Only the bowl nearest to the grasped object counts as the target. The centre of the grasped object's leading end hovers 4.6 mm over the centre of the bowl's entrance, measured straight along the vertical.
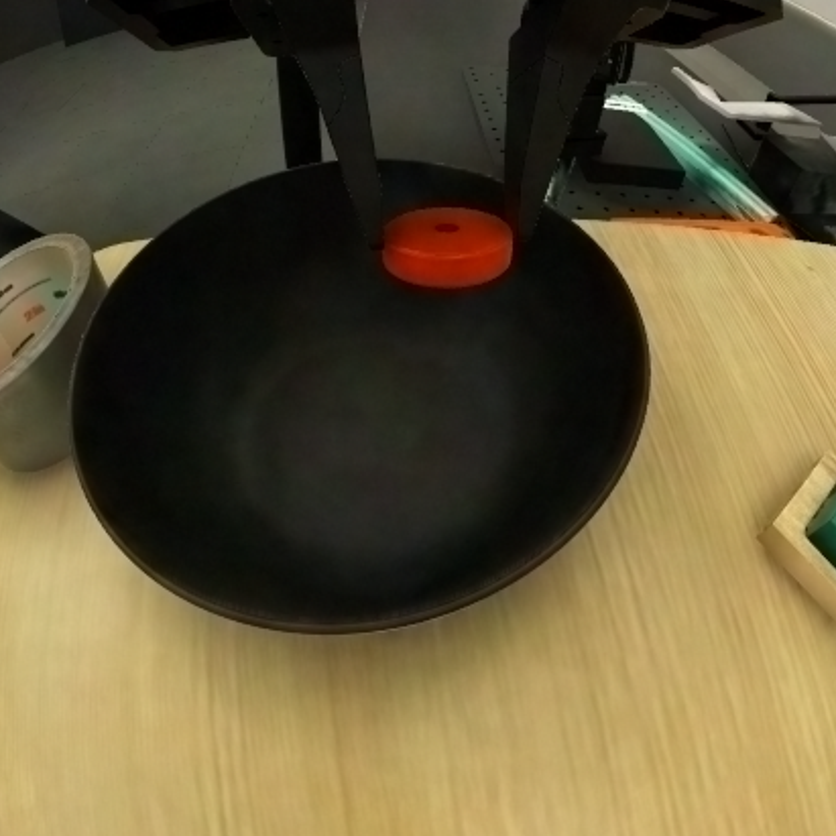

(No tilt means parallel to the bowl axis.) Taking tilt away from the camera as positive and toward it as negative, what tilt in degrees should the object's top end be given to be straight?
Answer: -14.3°
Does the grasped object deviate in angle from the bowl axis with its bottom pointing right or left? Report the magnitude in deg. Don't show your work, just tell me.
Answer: 0.8° right
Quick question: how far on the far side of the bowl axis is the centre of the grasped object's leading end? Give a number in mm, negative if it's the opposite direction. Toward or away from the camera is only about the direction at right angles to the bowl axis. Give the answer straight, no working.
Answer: +13
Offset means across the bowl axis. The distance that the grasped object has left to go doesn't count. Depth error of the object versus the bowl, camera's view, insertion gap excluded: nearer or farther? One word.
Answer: farther
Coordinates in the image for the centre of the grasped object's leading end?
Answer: [446, 259]
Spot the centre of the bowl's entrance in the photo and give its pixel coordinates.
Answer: [345, 307]
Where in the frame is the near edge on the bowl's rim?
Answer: [350, 622]
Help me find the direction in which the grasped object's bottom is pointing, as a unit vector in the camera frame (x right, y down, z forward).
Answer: [-0.10, 0.77, 0.64]
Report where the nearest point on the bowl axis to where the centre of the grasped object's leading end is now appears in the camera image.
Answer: [343, 294]
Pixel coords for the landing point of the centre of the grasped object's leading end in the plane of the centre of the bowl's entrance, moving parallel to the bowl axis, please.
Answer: [446, 271]
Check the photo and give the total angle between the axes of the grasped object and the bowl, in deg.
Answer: 14.3
